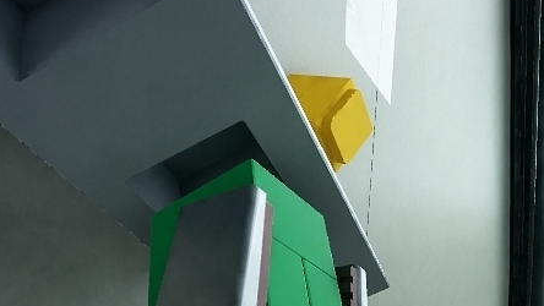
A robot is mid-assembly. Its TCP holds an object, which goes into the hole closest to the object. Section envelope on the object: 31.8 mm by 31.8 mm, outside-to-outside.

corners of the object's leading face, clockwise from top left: (150, 215), (251, 157), (324, 216), (230, 261)
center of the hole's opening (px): (213, 188)
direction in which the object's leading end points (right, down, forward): [-0.09, -0.78, 0.62]
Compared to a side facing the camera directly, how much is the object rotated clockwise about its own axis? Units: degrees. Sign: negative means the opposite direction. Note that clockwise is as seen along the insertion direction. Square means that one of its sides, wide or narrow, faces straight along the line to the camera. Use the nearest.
-35.5
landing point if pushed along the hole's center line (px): (233, 194)
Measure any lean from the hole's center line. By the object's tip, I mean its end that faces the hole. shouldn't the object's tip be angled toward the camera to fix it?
no
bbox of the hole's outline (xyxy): [122, 119, 292, 244]
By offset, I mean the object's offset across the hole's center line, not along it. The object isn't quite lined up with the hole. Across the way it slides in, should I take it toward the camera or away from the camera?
toward
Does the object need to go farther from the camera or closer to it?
Closer to the camera, by 4 mm.
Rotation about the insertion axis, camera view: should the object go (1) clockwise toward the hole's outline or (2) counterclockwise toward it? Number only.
1
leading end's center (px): (239, 216)
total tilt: 9.0°
